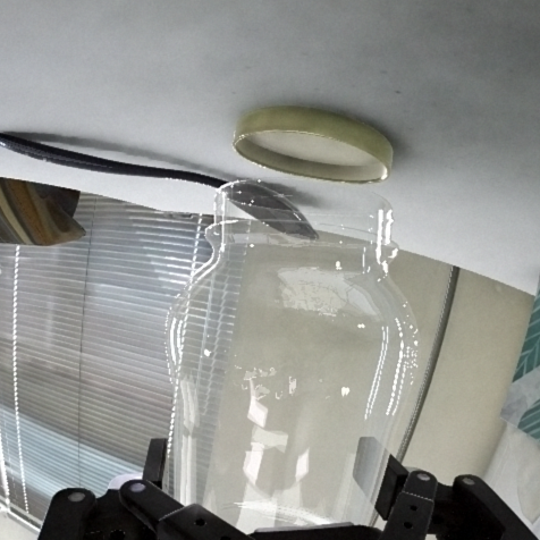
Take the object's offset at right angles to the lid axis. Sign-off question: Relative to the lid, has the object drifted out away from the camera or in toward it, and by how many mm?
In toward the camera, 30.4 mm
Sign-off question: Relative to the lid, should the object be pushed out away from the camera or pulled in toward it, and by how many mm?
Out away from the camera, 30.4 mm
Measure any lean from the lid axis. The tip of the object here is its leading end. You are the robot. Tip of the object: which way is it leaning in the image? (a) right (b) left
b
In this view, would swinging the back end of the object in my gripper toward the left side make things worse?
No
